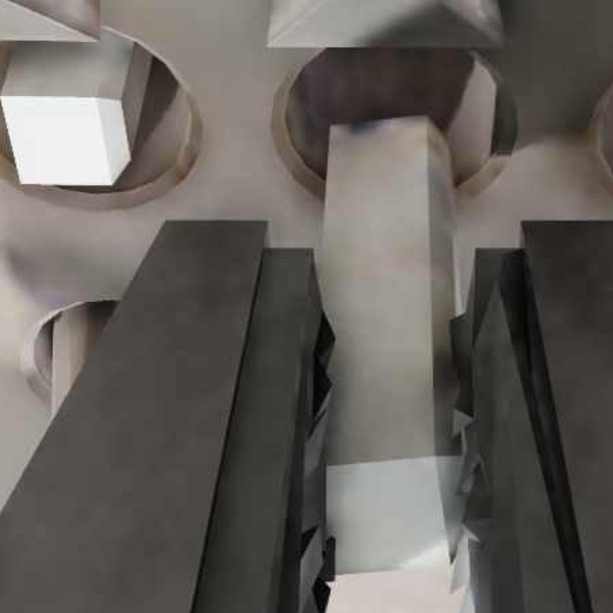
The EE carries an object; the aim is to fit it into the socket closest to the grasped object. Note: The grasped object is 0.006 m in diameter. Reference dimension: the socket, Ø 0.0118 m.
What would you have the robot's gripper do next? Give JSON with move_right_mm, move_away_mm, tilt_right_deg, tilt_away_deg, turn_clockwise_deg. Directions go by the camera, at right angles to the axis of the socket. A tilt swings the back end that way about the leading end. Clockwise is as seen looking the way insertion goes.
{"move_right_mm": -0.2, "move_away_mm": -0.5, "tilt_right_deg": -1, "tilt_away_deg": 10, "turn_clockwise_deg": 0}
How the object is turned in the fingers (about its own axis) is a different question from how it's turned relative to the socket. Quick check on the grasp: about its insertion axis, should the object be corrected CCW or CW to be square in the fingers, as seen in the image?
CW
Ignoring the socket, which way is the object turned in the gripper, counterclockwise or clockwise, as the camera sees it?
It's turned counterclockwise in the gripper.
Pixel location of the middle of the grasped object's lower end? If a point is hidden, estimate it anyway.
(394, 168)
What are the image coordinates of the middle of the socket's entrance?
(394, 128)
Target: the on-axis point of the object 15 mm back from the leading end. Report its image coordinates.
(394, 340)
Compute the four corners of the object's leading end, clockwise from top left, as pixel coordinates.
(330, 125), (445, 112), (457, 210), (346, 222)
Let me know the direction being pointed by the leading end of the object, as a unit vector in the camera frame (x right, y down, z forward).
[0.02, -0.64, 0.77]
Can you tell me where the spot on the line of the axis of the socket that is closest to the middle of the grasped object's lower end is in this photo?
(392, 161)
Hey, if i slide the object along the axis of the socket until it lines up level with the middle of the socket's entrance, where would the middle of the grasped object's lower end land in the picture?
(396, 136)
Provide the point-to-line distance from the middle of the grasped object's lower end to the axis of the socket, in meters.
0.0005
